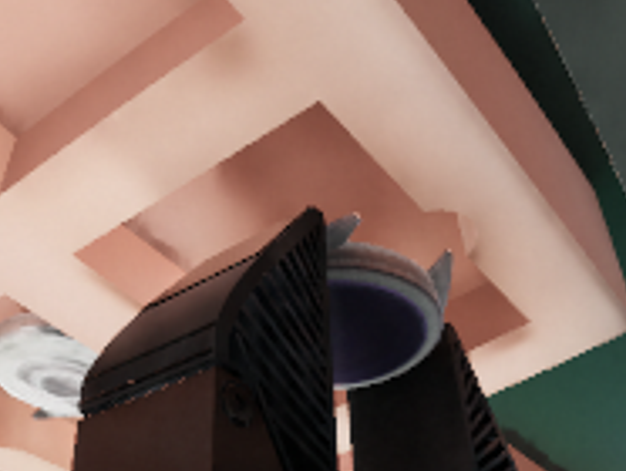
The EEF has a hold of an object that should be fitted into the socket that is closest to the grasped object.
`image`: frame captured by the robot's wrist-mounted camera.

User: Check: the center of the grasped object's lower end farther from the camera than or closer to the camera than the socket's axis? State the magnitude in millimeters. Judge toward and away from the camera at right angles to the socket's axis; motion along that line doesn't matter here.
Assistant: Closer, 2 mm
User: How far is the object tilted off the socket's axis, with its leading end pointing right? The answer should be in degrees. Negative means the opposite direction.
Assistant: +0.6
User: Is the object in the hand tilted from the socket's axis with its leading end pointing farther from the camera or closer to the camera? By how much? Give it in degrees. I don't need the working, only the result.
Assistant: Farther, 0.6°
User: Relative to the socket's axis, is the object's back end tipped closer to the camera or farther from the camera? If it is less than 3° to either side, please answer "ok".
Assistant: ok
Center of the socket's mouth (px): (317, 296)
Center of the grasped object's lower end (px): (331, 297)
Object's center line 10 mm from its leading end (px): (333, 338)
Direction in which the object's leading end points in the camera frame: [-0.11, -0.58, 0.81]
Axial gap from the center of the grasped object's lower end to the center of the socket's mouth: 2 mm
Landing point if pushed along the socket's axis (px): (330, 290)
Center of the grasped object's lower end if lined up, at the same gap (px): (317, 302)
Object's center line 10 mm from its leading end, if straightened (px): (334, 338)
